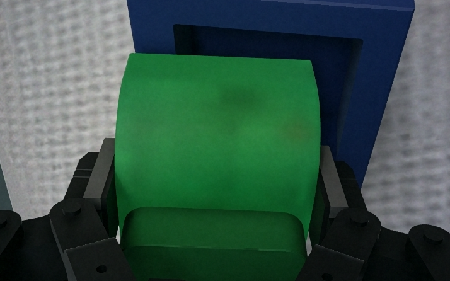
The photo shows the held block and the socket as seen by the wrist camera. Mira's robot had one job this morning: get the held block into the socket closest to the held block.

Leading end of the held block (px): x=216, y=130
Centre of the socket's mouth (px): x=262, y=99
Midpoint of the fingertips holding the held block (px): x=215, y=166
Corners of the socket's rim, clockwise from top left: x=172, y=23, x=364, y=39, x=335, y=162, x=184, y=145
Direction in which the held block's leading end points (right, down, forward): [0.02, -0.61, 0.79]
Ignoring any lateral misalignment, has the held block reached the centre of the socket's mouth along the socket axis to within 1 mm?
No
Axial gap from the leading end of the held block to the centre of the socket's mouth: 13.6 mm
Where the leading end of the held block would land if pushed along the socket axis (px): x=222, y=104
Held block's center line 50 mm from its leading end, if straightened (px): x=191, y=246
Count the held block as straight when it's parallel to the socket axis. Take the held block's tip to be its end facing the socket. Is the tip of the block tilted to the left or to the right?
The tip is tilted to the left.
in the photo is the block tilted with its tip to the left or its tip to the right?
left
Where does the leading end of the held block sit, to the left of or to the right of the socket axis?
Left
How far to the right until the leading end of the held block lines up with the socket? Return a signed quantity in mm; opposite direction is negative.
+14.7
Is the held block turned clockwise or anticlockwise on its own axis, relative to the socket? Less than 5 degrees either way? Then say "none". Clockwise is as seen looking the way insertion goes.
none
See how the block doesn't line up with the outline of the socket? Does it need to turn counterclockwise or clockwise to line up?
counterclockwise
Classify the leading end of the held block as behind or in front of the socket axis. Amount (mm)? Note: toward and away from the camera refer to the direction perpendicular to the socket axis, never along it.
Behind, 6.5 mm
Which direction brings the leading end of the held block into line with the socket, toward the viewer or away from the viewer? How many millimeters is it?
Toward, 6.5 mm
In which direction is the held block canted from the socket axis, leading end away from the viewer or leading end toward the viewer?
Away
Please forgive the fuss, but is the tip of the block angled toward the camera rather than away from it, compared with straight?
No
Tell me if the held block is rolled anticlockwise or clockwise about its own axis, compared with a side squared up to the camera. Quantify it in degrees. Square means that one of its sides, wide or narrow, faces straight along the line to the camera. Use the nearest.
Clockwise, 1 degree
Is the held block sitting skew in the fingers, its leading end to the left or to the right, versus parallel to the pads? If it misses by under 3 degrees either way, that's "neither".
neither
